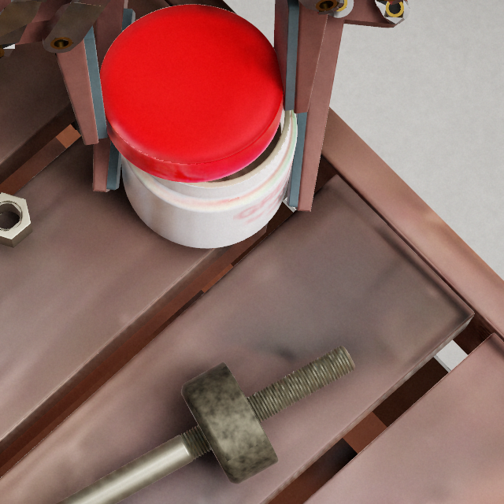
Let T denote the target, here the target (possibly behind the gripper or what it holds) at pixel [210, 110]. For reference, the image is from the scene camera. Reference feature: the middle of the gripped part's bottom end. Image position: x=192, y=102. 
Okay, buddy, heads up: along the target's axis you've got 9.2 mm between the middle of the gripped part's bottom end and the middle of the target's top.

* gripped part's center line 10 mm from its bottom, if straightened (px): x=192, y=90
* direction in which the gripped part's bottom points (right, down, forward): [0.00, 0.42, 0.91]

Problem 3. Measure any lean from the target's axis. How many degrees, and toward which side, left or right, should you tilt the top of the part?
3.2 degrees, right

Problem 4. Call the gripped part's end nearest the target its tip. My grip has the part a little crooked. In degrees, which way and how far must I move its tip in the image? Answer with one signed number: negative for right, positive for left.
3.2°
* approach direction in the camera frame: [-0.05, 0.28, 0.96]

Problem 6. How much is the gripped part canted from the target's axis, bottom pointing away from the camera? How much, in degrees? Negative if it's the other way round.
-8.2

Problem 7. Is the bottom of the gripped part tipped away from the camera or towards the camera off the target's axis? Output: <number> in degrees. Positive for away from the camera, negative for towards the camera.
-8.2
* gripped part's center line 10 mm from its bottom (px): x=191, y=86
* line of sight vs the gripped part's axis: 29.5 deg
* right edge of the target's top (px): x=291, y=116

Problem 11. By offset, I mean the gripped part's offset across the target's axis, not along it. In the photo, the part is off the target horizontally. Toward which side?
The left side
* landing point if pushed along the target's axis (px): x=191, y=113

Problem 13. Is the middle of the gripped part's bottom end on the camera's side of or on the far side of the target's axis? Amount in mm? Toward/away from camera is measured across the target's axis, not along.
1.3 mm to the camera's side

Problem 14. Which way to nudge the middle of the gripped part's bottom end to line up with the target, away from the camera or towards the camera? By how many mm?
1.3 mm away
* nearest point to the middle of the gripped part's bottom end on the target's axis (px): x=210, y=100
